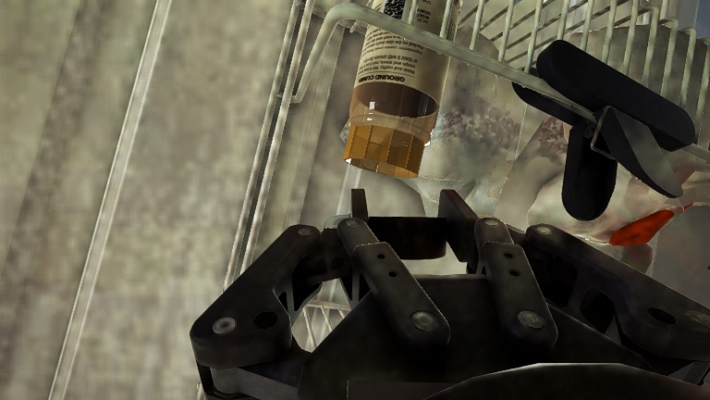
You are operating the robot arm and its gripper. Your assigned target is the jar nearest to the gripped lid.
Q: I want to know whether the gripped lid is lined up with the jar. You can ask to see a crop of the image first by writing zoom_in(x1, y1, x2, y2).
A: zoom_in(280, 120, 510, 350)
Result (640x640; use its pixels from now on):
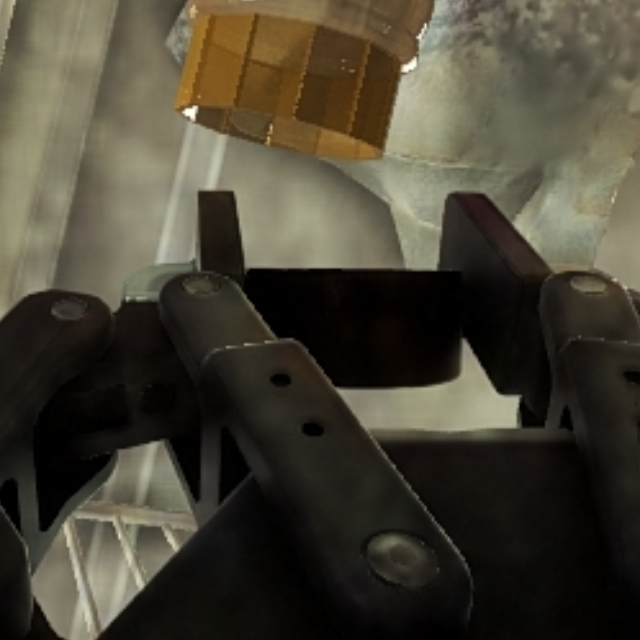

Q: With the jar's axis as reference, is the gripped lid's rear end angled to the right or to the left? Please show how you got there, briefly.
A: Leading end at [341, 269]
10 mm back along its center line: [341, 322]
If it were straight, that would be at [329, 321]
The difference has a component of 11.3 px to the right
At about 5.34 px/mm, that's 11.3 / 5.34 = 2.1 mm
Its rear end leans asin(2.1 / 10) = 12° that way, so its leading end points to the left
=> right
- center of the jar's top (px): [279, 134]
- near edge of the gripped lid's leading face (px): [348, 270]
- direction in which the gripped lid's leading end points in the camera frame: [0.01, -1.00, 0.05]
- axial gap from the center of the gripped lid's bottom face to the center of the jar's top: 20.9 mm
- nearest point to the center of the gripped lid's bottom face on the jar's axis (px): [253, 248]
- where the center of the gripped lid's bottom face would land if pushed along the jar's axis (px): [365, 162]
